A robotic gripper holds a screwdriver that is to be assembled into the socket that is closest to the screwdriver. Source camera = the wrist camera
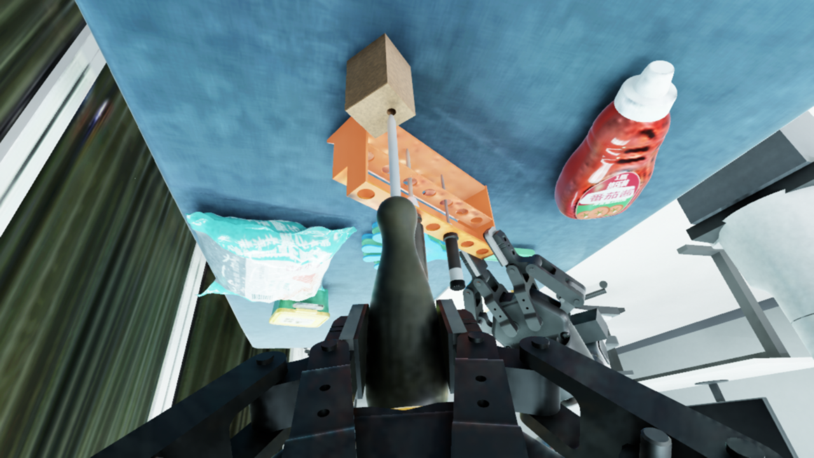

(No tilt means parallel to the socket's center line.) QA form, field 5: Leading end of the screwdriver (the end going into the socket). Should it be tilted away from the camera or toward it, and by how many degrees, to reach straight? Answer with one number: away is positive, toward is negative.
-6°
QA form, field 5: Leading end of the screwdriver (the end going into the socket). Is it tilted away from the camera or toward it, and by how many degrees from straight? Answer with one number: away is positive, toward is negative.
6°
